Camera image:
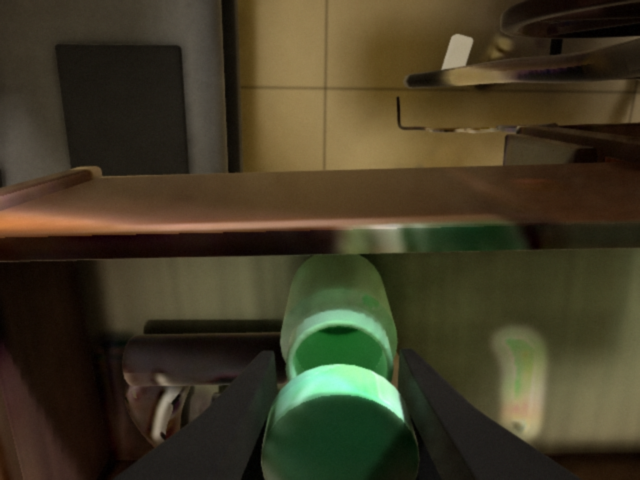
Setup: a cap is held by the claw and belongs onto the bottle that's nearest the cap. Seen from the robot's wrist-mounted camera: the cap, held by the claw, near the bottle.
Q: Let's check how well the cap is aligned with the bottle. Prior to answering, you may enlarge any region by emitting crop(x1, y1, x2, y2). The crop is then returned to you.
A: crop(250, 190, 540, 480)
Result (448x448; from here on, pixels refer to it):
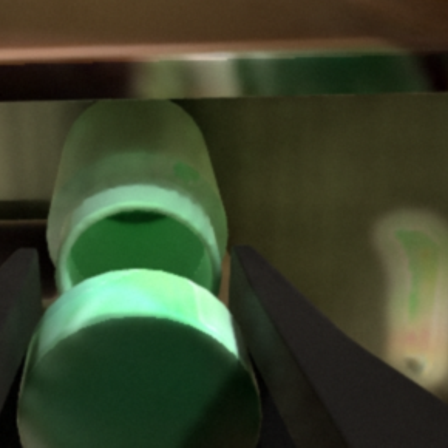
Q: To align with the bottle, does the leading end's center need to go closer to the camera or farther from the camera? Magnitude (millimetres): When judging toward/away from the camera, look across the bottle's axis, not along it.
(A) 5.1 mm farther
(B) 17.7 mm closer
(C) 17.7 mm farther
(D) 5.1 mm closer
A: D
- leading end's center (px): [136, 365]
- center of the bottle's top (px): [138, 279]
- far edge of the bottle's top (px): [140, 351]
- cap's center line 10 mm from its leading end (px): [139, 417]
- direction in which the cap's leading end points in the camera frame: [0.01, -0.27, 0.96]
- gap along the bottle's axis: 12.8 mm
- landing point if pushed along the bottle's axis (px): [135, 309]
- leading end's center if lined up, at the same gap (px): [139, 331]
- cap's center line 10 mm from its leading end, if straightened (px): [138, 418]
